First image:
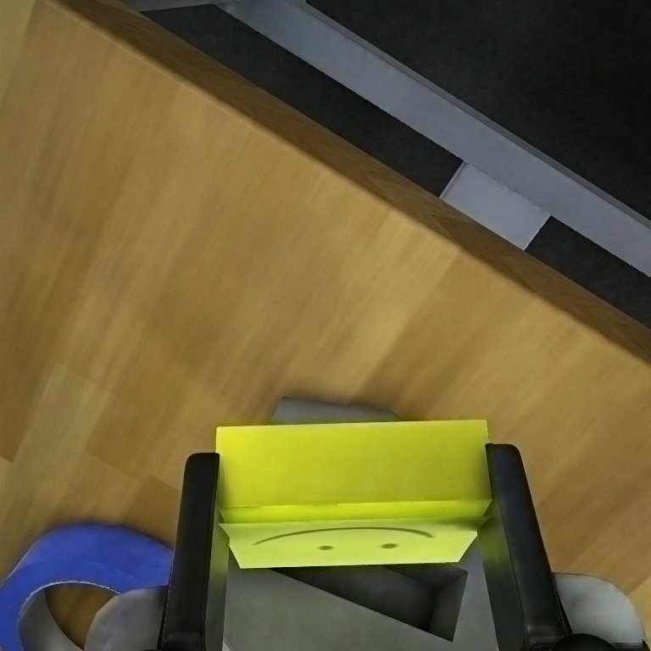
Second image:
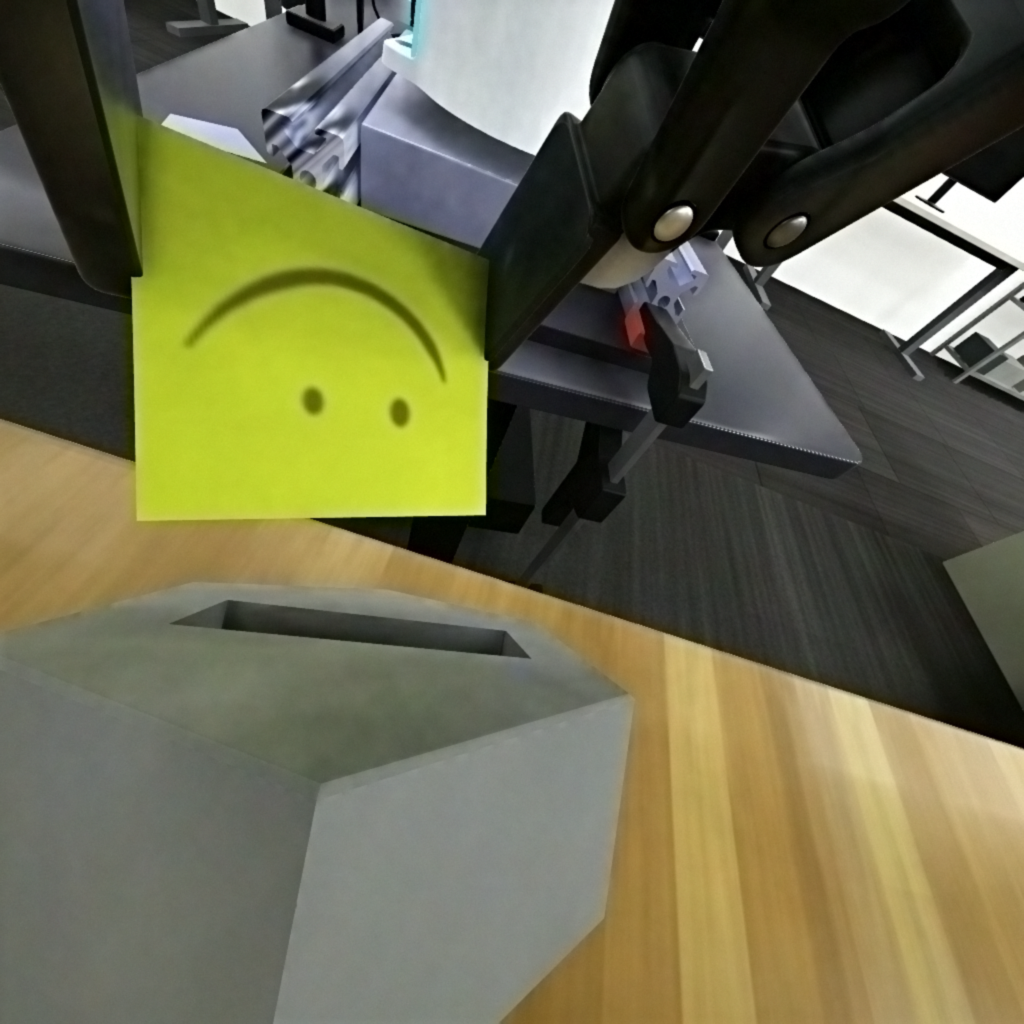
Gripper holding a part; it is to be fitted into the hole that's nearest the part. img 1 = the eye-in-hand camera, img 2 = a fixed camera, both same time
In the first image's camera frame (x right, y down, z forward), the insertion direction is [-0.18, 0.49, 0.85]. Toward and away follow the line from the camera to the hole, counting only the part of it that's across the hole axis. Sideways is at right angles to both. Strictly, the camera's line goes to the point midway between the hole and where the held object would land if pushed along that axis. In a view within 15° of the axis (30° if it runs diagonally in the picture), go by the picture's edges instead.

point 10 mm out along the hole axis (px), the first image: [373, 559]

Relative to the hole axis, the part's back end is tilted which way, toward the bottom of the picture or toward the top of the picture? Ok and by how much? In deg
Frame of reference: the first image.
0°
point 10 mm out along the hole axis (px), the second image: [384, 573]
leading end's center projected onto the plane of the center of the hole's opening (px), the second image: [319, 620]
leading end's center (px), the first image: [348, 531]

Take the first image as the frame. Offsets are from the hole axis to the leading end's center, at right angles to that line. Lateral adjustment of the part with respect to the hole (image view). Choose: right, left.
Right
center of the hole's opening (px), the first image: [364, 567]
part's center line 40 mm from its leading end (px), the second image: [339, 292]

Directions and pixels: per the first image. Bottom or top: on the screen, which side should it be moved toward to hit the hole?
bottom
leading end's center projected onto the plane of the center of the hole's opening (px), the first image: [333, 549]

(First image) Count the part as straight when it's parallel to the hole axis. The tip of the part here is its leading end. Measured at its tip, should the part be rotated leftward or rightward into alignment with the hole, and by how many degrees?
Leftward, 11°

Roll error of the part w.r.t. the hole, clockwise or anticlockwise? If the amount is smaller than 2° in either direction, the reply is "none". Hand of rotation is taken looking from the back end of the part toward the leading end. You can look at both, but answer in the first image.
anticlockwise

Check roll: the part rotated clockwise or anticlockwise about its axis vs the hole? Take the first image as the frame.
anticlockwise
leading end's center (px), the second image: [340, 515]
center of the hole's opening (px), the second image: [374, 628]
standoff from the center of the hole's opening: 18.9 mm
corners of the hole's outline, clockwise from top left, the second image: [168, 624], [227, 599], [505, 630], [531, 658]
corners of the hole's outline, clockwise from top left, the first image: [281, 497], [468, 571], [452, 642], [256, 563]
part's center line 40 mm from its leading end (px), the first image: [352, 478]
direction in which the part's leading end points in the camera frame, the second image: [-0.01, 1.00, 0.02]

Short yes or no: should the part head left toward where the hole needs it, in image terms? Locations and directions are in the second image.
No

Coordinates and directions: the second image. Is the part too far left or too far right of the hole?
left
